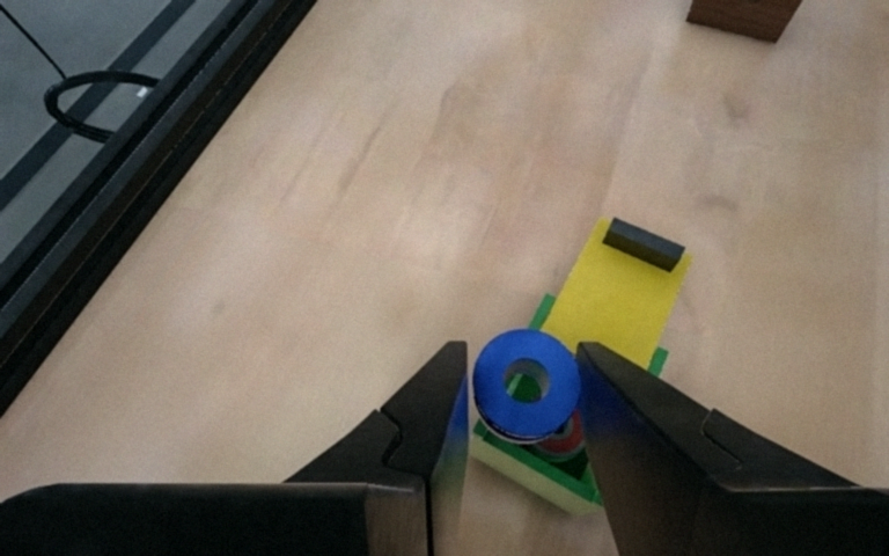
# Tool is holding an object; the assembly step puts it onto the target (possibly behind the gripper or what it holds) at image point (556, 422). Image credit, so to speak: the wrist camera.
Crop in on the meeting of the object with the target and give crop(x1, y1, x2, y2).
crop(330, 246, 640, 556)
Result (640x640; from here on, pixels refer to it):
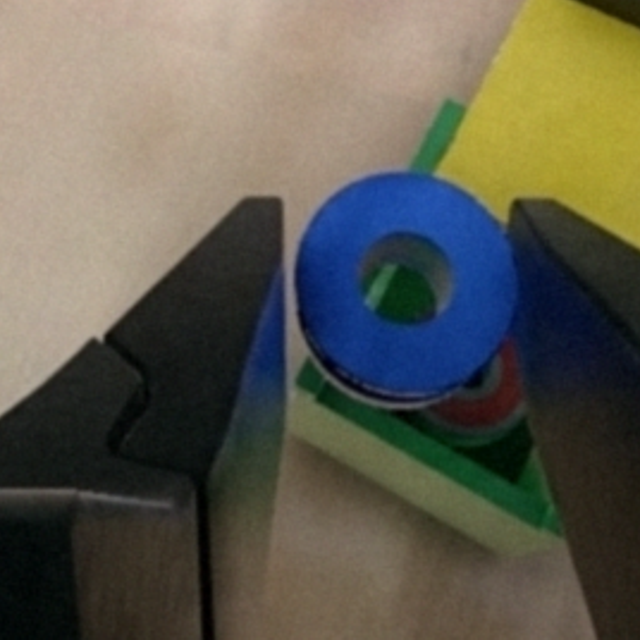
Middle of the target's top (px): (468, 365)
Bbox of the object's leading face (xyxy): [296, 209, 494, 408]
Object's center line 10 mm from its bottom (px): (402, 286)
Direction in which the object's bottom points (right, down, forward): [0.06, 0.38, 0.92]
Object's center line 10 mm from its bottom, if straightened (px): (405, 277)
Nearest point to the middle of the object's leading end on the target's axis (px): (529, 284)
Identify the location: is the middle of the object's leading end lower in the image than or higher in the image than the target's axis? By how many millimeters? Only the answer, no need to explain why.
2 mm lower
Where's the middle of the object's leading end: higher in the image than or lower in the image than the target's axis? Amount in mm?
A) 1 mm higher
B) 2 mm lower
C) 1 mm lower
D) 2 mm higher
B
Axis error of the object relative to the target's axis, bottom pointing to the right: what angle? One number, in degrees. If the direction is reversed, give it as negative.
2
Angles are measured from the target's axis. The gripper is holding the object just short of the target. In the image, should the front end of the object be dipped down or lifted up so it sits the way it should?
down
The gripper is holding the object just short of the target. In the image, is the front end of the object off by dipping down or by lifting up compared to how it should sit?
up
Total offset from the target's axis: 14 mm
